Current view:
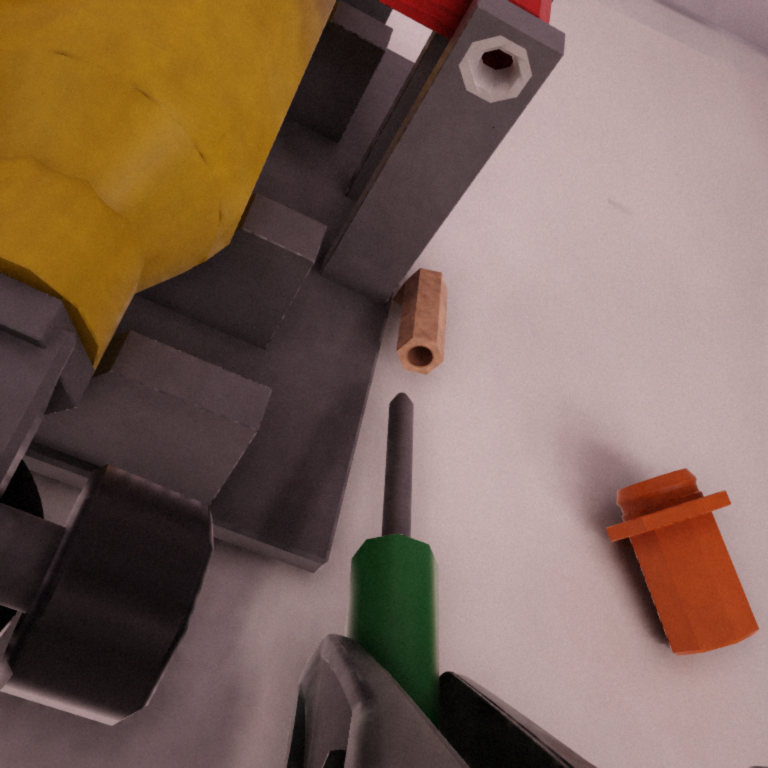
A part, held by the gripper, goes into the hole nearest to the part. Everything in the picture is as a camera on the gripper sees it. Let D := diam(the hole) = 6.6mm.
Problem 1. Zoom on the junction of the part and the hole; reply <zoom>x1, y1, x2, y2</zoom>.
<zoom>310, 290, 490, 470</zoom>
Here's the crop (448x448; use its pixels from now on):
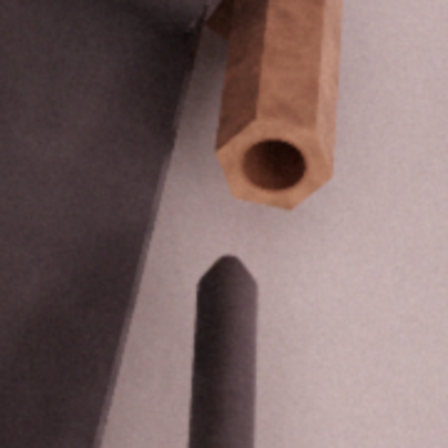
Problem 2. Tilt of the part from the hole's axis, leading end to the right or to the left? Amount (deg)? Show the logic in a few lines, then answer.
Leading end at (228, 263)
20 mm back along its center line: (223, 406)
If it were straight, that would be at (212, 403)
The difference has a component of 10.4 px to the right
At about 10.96 px/mm, that's 10.4 / 10.96 = 0.9 mm
Its back end leans asin(0.9 / 20) = 3° that way, so its leading end points to the left
=> Left, 3 degrees
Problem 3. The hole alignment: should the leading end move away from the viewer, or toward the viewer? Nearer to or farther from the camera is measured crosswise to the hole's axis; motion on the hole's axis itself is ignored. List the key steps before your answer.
Leading end at (228, 263), hole at (273, 165)
Gap along the axis ≈ 13.8 mm
Pushed straight in, it lands at (238, 177)
Its miss has a component of 16.0 px away from the viewer
Scale that way ≈ 7.64 px/mm
Offset = 16.0 / 7.64 = 2.1 mm
=> Toward
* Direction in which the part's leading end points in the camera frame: [0.04, -0.64, 0.76]
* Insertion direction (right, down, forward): [0.09, -0.63, 0.77]
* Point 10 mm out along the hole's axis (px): (268, 226)
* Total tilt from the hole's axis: 3 degrees
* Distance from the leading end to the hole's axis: 4.1 mm
